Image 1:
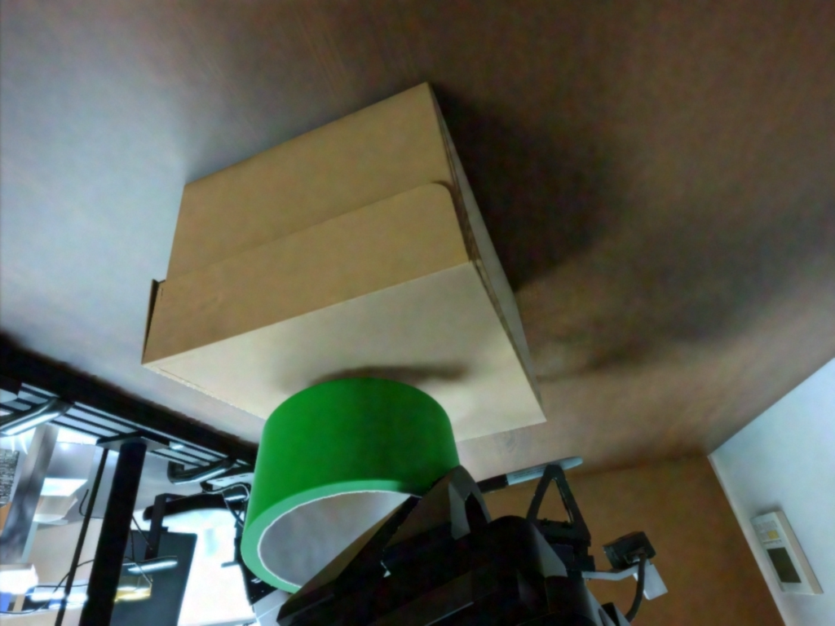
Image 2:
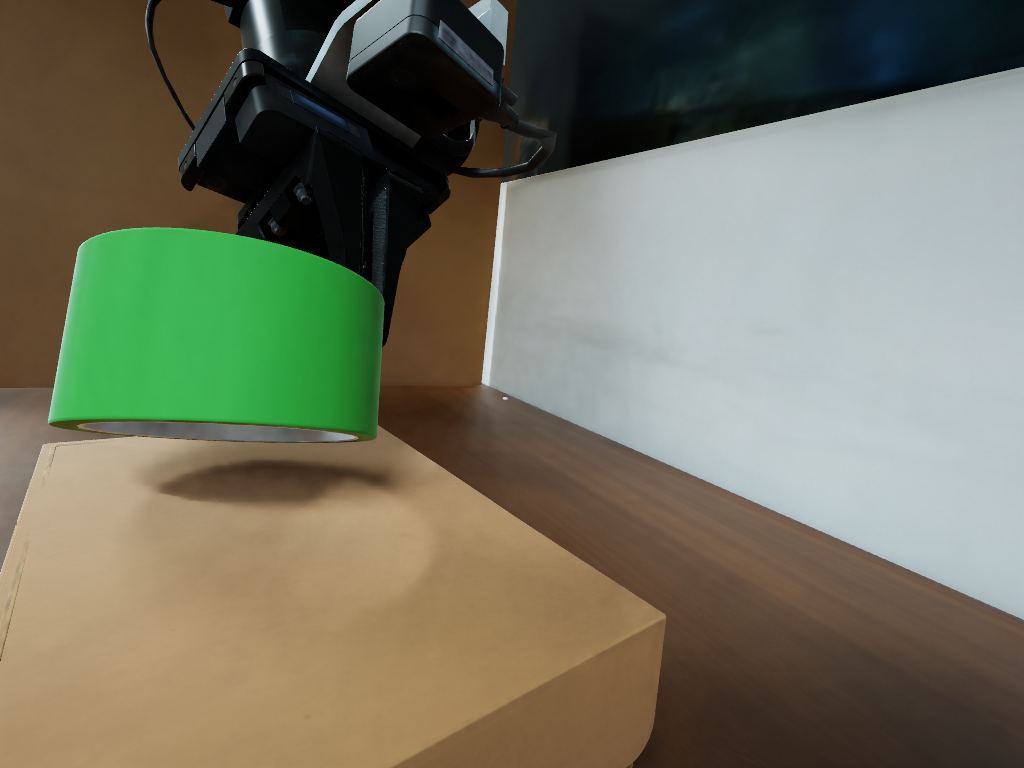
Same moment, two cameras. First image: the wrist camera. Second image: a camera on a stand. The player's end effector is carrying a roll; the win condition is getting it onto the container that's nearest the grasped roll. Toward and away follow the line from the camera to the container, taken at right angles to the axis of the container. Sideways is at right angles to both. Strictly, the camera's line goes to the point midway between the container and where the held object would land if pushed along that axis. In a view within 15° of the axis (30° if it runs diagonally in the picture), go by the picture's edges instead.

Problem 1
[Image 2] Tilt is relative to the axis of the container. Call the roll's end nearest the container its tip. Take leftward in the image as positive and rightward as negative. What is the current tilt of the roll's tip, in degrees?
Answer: 4°

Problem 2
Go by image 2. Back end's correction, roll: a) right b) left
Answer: b

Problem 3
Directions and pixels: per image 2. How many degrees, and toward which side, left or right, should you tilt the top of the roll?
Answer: 4 degrees, left

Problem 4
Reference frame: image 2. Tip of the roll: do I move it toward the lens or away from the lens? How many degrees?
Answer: Away from the lens, 21°

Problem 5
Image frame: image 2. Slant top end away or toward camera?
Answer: toward

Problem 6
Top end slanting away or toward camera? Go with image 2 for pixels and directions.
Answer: away

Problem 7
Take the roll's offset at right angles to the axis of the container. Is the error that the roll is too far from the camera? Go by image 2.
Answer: Yes

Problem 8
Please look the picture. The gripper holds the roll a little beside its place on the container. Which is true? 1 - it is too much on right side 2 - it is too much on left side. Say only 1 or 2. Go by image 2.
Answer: 2
